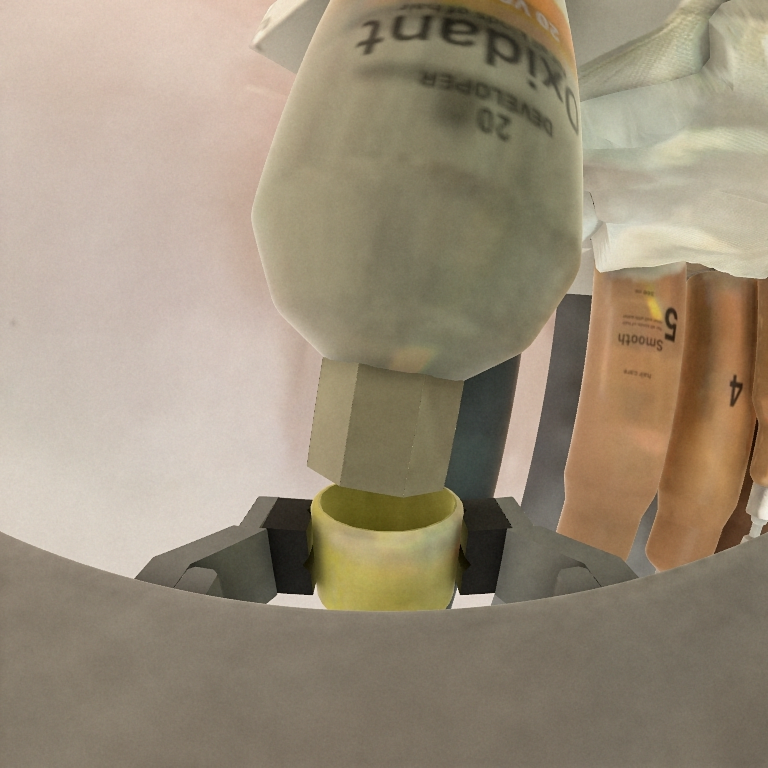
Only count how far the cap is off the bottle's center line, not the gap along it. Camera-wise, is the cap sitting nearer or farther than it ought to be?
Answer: farther

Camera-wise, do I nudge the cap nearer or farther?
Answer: nearer

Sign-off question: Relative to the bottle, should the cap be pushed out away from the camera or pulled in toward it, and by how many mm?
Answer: In toward the camera, 5.6 mm

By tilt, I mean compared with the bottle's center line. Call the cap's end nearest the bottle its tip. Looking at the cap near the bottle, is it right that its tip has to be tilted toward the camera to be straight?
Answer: No

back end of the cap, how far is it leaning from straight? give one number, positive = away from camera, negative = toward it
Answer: +4°

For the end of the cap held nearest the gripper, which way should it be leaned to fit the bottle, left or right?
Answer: left

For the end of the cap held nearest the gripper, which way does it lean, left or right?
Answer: right

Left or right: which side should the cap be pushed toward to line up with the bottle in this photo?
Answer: left

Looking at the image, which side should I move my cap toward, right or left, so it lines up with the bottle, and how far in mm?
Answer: Left, 3.2 mm
